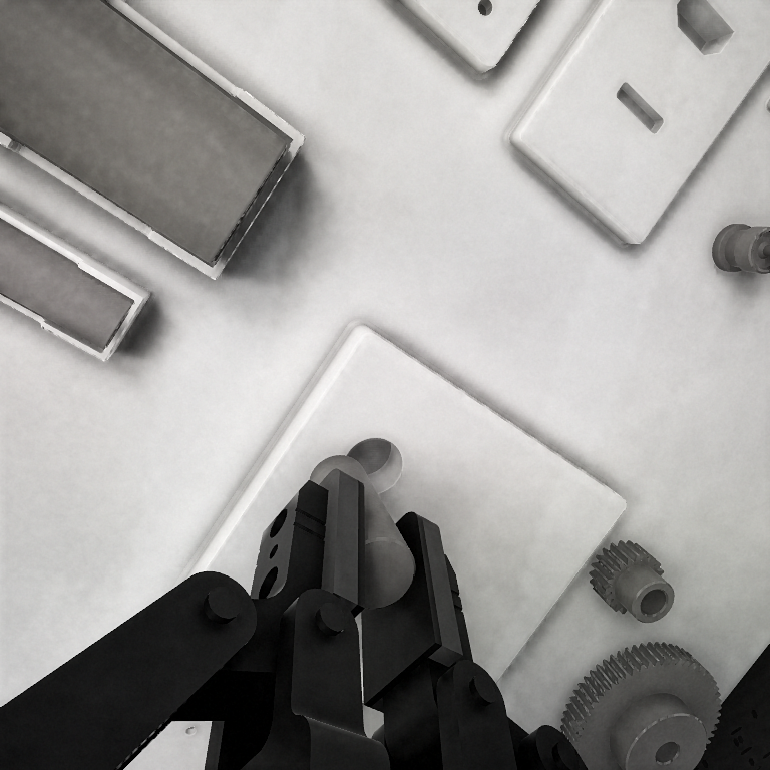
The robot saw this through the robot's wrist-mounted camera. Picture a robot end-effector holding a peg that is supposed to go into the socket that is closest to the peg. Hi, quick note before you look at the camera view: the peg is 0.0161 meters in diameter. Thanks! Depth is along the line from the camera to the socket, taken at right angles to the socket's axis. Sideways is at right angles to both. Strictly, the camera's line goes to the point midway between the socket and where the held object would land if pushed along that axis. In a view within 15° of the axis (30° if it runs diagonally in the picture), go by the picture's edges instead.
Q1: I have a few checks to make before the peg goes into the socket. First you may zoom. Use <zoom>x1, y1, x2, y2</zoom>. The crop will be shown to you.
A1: <zoom>200, 400, 430, 630</zoom>
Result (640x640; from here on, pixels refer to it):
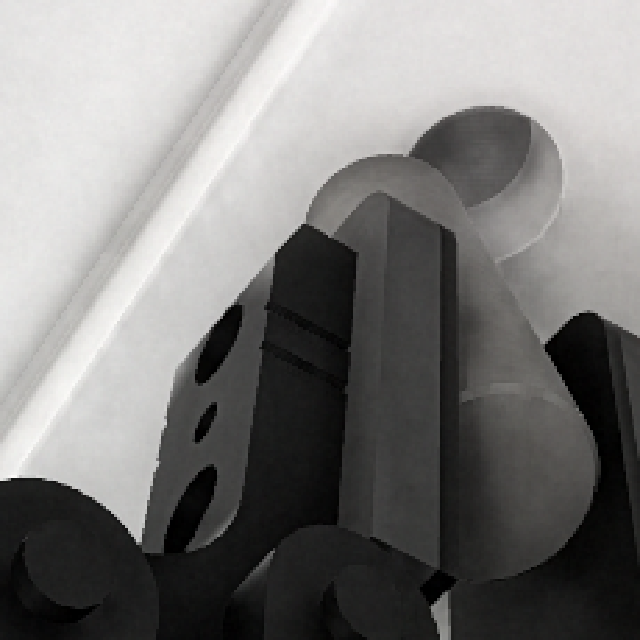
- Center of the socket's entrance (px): (482,186)
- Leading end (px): (383,228)
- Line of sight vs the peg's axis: 25°
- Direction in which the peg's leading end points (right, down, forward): [-0.24, -0.23, 0.94]
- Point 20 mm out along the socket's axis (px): (529,272)
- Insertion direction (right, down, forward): [-0.23, -0.26, 0.94]
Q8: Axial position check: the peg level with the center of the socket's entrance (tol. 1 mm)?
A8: Yes
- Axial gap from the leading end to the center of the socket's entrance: 0.5 mm
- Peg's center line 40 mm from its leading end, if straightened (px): (464,439)
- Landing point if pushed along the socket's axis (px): (382,226)
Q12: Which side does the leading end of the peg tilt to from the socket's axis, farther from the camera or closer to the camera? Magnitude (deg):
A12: Farther, 1°
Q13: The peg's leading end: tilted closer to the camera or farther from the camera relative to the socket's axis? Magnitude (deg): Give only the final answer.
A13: Farther, 1°
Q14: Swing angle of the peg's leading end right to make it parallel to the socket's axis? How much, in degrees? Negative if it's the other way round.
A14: 1
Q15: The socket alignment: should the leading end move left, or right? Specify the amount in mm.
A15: Right, 10.8 mm
